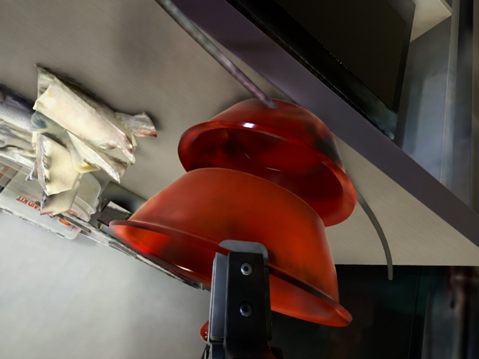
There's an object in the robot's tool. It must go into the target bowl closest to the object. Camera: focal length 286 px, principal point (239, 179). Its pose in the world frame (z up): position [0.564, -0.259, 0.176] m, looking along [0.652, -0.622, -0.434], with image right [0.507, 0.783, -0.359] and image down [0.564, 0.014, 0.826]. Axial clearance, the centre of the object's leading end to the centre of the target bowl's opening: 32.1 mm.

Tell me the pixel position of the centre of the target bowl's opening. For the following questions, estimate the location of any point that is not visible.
(259, 186)
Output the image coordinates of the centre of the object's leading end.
(250, 206)
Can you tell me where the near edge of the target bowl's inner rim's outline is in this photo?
(279, 137)
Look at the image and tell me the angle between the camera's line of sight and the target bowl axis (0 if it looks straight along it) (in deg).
64°
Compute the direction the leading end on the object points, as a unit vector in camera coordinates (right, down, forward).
[0.34, -0.83, 0.44]
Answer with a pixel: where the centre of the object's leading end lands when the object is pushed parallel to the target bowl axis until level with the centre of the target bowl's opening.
(264, 171)
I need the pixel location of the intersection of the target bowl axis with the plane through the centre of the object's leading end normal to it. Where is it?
(247, 218)
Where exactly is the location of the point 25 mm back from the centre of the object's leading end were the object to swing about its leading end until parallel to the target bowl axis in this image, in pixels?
(238, 237)
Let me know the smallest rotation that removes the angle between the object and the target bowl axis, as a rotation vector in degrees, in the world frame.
[1, 0, 0]
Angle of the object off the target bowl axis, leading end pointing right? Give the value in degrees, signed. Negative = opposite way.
-1
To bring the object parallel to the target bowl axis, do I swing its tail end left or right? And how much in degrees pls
left, 1°
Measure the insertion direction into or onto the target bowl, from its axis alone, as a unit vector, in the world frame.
[0.00, 0.00, -1.00]
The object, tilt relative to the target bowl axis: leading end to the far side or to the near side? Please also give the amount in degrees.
0°
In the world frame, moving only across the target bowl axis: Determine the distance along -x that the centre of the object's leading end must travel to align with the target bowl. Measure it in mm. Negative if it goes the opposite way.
-22.3
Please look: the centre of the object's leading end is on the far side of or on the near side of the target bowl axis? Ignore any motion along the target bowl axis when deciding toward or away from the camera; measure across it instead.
near side
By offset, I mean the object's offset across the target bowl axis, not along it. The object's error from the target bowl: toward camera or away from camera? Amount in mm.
Toward camera, 28.1 mm.
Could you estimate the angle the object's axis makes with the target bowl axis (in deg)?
1°
